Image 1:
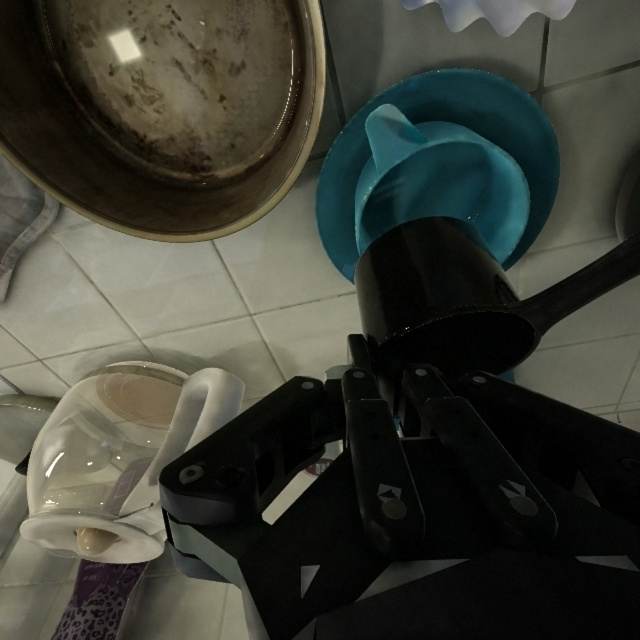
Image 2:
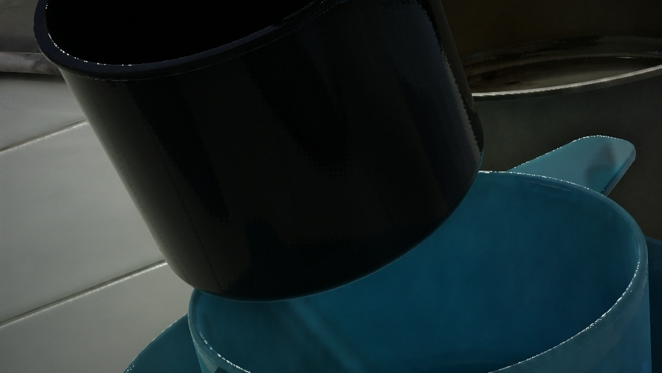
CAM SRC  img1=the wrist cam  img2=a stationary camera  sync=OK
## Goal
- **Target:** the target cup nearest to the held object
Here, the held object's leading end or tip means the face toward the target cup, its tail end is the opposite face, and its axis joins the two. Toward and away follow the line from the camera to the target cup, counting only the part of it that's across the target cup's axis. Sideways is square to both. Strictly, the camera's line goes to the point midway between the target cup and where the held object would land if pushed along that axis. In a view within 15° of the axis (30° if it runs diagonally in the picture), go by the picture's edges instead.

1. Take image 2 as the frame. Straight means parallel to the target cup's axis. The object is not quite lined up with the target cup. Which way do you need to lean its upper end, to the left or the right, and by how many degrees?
To the right, 11.3°

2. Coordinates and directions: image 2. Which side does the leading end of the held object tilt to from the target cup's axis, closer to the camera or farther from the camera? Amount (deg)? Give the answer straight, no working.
farther, 8.2°

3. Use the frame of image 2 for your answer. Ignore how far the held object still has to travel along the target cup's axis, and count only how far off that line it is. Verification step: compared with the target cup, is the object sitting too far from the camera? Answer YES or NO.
YES
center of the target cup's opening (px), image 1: [440, 229]
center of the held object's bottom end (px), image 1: [416, 265]
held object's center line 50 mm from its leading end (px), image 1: [443, 341]
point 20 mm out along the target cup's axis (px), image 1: [450, 247]
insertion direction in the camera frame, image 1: [0.01, -0.66, 0.75]
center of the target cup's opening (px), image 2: [416, 273]
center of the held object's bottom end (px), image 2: [325, 196]
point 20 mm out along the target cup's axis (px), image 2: [402, 186]
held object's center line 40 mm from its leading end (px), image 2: [256, 39]
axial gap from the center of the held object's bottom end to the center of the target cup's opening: 15 mm
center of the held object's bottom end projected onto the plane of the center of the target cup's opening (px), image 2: [336, 261]
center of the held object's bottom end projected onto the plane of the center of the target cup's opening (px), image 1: [411, 250]

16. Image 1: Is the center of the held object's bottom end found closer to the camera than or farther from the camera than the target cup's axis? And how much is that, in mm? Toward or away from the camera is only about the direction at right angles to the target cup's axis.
farther, 5 mm

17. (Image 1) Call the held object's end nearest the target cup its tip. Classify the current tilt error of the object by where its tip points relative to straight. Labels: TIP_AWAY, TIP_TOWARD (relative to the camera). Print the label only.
TIP_TOWARD

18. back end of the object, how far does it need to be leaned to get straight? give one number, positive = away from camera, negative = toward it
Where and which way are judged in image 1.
-13.9°
